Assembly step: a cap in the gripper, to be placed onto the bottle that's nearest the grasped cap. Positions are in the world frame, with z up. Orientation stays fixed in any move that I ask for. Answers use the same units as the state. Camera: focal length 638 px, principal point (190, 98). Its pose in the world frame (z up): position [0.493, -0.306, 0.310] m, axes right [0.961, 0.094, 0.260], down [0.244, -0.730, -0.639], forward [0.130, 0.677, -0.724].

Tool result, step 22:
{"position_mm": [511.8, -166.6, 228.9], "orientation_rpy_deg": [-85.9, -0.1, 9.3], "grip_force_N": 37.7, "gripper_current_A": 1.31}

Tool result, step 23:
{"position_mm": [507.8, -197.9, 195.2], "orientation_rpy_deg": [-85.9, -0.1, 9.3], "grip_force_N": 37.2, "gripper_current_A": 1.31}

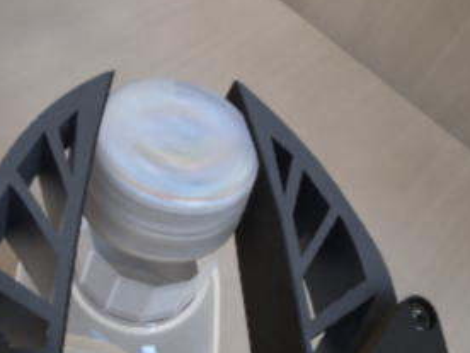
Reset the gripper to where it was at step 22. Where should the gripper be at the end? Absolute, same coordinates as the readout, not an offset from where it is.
[511.8, -166.6, 228.9]

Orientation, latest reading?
[-85.9, -0.1, 9.3]
